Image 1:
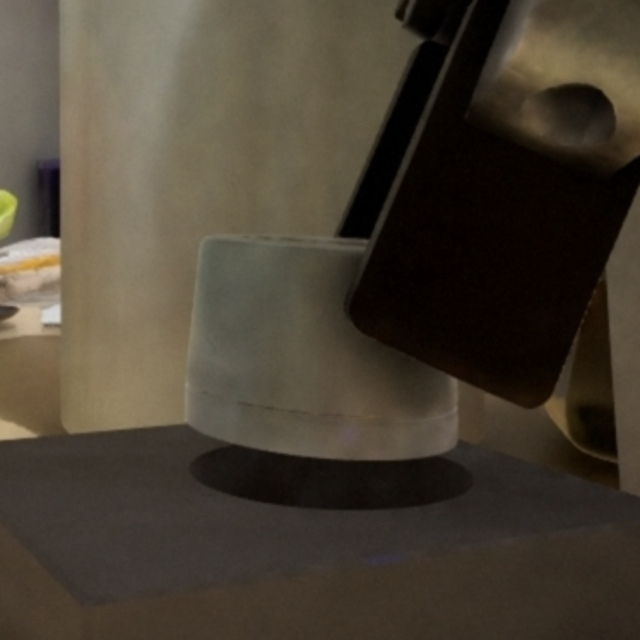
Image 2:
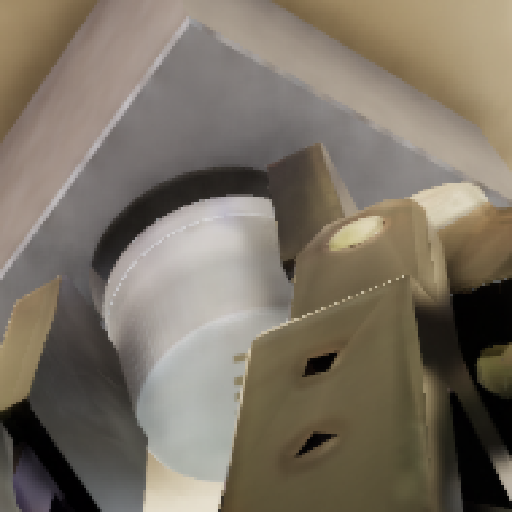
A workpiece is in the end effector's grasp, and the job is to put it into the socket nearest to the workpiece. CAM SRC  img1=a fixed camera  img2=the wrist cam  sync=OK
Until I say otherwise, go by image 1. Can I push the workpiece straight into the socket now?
No. Tilt the workpiece's back end 3° left, pivoting on its leading end. Shift the workpiece 1 mm right. Then push it straight in.
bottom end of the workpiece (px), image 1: (317, 425)
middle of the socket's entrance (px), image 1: (328, 470)
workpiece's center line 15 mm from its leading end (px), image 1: (323, 298)
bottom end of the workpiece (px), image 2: (218, 293)
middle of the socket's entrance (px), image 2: (206, 264)
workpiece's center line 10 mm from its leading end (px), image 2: (234, 340)
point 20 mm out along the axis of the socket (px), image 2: (241, 364)
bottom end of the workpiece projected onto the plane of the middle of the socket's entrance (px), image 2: (210, 269)
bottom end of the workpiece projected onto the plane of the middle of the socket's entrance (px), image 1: (318, 470)
